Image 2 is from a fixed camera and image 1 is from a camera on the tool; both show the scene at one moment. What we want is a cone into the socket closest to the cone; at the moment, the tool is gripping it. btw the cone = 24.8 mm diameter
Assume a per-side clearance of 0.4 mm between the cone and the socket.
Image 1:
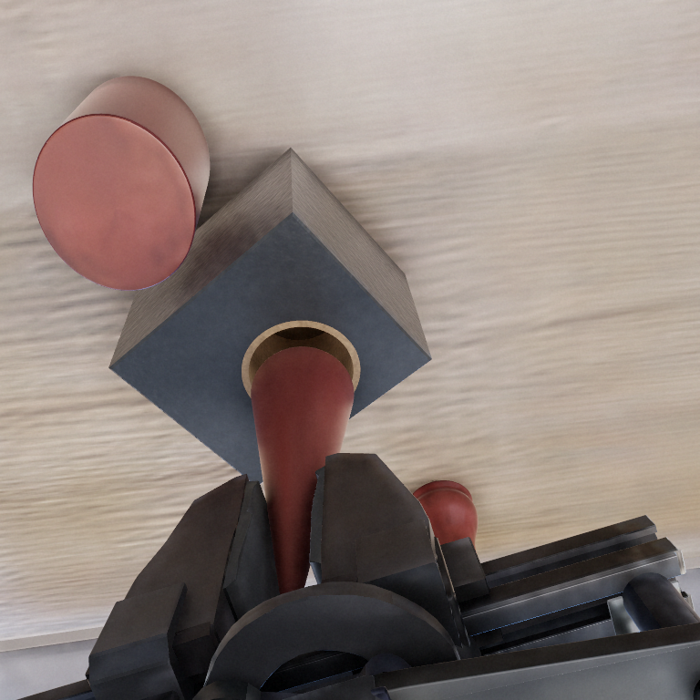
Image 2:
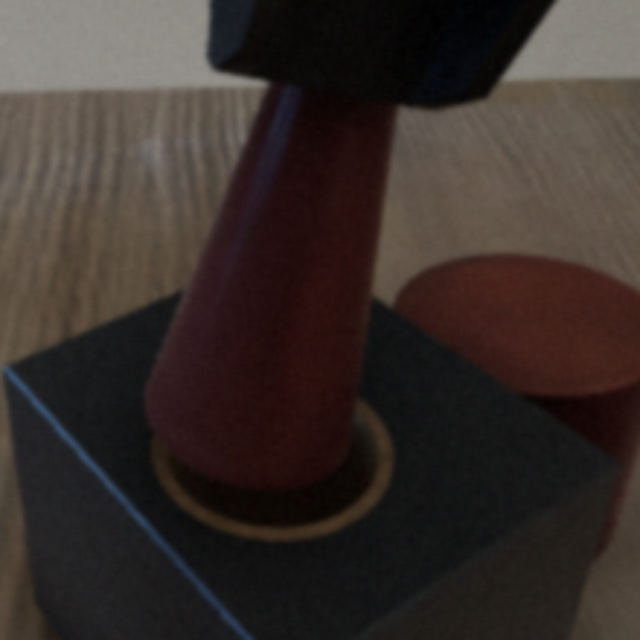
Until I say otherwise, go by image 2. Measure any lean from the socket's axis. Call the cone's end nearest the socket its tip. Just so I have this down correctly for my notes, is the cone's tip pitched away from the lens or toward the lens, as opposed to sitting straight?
Toward
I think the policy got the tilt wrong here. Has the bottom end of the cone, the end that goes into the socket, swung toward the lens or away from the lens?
toward
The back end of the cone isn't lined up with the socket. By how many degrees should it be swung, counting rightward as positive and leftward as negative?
-10.5°
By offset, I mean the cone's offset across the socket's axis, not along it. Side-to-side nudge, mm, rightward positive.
3.0 mm
